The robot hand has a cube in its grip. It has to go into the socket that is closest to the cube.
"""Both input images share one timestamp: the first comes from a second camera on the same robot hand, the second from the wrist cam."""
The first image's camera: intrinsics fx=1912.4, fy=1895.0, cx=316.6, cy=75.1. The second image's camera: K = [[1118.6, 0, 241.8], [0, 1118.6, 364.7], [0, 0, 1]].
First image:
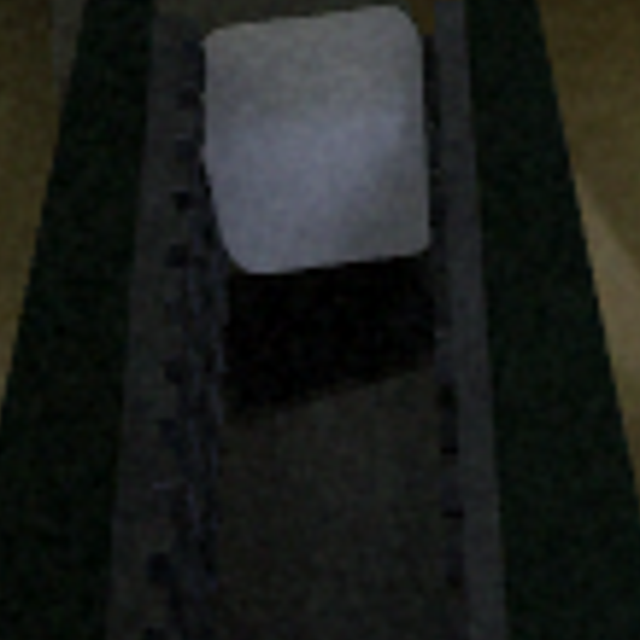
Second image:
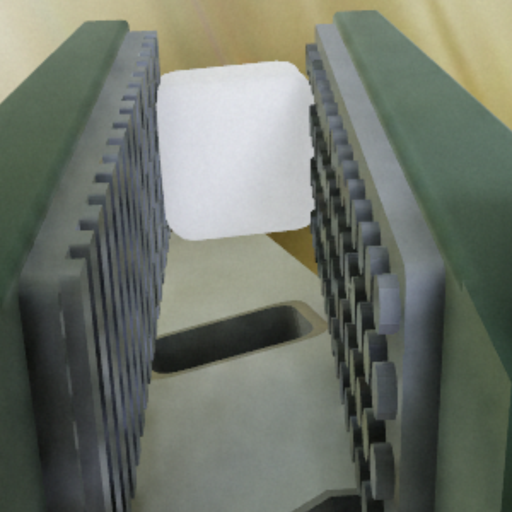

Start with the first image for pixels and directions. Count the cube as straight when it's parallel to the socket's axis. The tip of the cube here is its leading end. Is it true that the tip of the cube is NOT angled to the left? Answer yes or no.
no

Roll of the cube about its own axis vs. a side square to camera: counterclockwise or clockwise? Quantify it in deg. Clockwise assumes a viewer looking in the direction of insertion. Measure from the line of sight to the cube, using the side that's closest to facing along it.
clockwise, 2°

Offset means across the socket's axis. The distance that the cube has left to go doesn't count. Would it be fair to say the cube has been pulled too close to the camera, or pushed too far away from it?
pulled

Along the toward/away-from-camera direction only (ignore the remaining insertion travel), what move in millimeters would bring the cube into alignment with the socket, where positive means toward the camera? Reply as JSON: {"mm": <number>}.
{"mm": -2.9}

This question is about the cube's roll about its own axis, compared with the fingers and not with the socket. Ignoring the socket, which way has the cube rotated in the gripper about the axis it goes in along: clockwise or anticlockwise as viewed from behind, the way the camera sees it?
anticlockwise

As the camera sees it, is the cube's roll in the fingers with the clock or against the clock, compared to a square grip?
against the clock

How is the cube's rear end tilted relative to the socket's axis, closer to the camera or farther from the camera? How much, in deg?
closer, 8°

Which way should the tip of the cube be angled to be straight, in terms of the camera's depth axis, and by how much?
Toward the camera, 8°

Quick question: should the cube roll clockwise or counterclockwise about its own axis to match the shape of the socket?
counterclockwise

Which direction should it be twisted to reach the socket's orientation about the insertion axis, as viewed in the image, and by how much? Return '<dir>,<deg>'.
counterclockwise,5
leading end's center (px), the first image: (333, 212)
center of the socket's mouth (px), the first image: (316, 316)
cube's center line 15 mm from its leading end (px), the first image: (309, 75)
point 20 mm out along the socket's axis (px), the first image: (246, 139)
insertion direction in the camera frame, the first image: [0.26, 0.74, 0.62]
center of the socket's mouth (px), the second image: (226, 337)
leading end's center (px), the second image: (241, 224)
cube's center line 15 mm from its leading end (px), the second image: (230, 83)
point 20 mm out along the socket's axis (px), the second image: (183, 164)
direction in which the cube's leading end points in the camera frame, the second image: [0.08, 0.91, 0.41]
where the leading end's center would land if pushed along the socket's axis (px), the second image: (267, 333)
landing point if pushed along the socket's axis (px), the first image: (373, 322)

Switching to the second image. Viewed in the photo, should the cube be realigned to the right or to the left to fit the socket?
Left

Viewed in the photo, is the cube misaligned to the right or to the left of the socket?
Right
